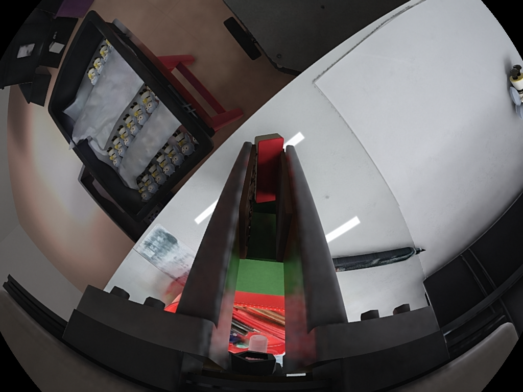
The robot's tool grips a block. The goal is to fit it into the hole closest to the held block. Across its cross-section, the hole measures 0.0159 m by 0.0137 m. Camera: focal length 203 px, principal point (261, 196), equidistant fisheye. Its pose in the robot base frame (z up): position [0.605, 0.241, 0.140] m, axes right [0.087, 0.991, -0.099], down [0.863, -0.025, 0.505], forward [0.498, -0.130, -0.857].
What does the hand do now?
Twist the block 19° clockwise, as seen from its rear end. Then slide it straight in.
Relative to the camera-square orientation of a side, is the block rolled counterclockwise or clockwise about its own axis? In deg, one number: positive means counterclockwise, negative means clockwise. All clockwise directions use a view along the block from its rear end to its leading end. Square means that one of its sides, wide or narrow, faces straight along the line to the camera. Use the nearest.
16
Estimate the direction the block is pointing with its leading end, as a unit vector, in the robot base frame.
[0.99, -0.14, -0.01]
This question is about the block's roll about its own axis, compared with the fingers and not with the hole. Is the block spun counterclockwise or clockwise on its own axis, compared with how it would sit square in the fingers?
Counterclockwise
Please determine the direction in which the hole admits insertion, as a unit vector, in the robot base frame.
[0.99, -0.14, 0.00]
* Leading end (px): (264, 197)
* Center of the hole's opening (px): (264, 205)
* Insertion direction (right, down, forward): [-0.05, 0.86, 0.51]
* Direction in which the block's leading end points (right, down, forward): [-0.05, 0.85, 0.52]
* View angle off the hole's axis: 57°
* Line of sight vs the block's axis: 58°
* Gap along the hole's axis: 5.1 mm
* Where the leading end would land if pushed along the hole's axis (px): (263, 205)
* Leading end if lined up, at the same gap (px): (264, 197)
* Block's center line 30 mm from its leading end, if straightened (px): (267, 143)
